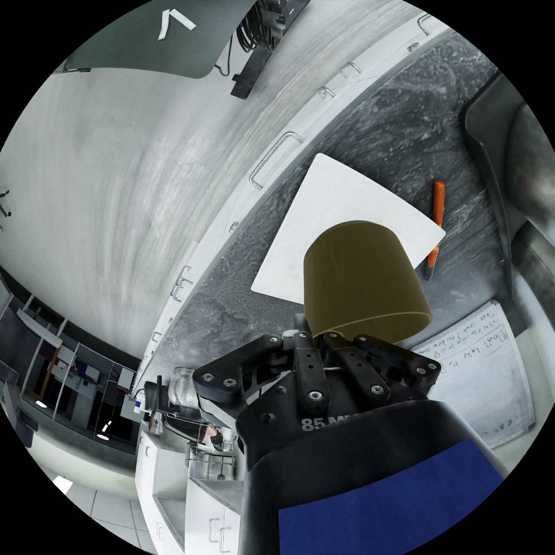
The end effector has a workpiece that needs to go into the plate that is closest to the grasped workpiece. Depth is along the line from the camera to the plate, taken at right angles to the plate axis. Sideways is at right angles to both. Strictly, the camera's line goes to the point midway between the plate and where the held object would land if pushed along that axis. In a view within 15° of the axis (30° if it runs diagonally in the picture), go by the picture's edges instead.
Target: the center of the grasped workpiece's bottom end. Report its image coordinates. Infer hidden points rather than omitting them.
(350, 248)
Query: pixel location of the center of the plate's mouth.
(353, 259)
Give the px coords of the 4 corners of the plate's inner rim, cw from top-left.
(326, 156), (443, 235), (361, 315), (257, 285)
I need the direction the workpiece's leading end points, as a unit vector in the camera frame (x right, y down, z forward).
[-0.01, -0.84, 0.53]
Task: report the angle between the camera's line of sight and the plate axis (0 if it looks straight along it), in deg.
44 degrees
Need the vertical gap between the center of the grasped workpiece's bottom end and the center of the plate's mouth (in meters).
0.011 m
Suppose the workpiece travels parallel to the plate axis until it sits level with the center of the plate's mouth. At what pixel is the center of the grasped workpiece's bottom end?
(347, 242)
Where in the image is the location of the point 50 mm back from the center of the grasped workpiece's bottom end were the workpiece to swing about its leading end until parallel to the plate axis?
(362, 285)
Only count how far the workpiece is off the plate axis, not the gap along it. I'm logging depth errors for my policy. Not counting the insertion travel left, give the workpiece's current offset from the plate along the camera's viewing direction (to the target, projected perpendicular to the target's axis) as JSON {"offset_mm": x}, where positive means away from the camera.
{"offset_mm": -27}
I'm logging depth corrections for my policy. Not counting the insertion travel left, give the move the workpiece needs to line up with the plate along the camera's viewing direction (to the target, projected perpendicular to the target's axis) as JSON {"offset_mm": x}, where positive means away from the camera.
{"offset_mm": 27}
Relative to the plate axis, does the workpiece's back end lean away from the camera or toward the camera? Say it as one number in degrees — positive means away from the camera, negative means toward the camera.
+11
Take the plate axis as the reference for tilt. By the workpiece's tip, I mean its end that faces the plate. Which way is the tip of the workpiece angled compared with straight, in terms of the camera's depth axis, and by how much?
Toward the camera, 11°
